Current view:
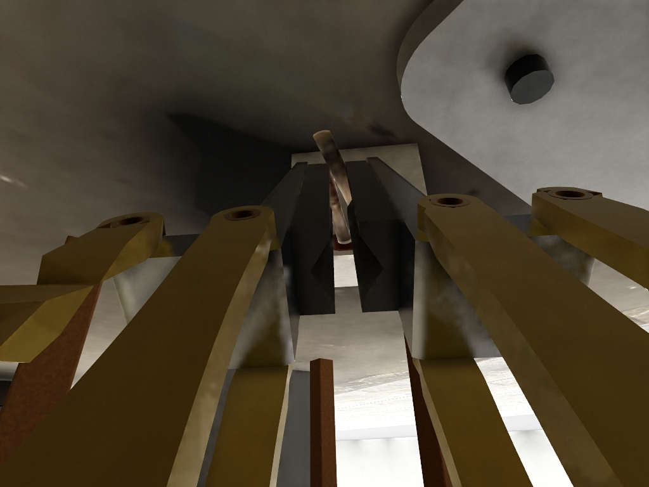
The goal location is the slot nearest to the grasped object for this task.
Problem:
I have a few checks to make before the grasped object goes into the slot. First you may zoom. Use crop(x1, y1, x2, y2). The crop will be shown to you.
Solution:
crop(280, 80, 470, 270)
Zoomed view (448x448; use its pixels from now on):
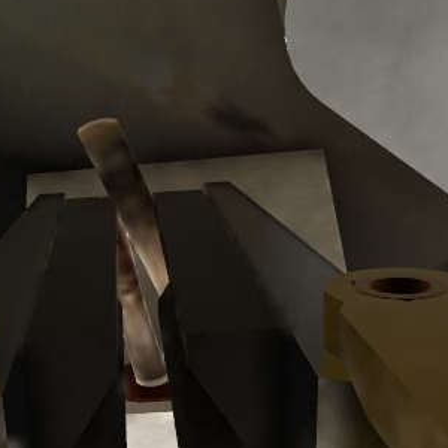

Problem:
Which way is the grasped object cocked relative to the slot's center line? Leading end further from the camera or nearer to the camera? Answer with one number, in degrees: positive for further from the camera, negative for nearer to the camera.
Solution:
6

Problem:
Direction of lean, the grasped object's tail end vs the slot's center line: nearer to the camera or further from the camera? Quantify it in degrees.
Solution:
nearer, 6 deg

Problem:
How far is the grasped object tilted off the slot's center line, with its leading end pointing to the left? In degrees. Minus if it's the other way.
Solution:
-8

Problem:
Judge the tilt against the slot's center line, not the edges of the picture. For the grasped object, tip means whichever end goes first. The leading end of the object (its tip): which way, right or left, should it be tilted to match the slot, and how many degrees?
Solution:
Left, 8°
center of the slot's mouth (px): (187, 376)
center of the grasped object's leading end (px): (186, 376)
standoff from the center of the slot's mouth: 1 mm
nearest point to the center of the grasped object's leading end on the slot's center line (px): (187, 375)
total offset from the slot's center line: 0 mm
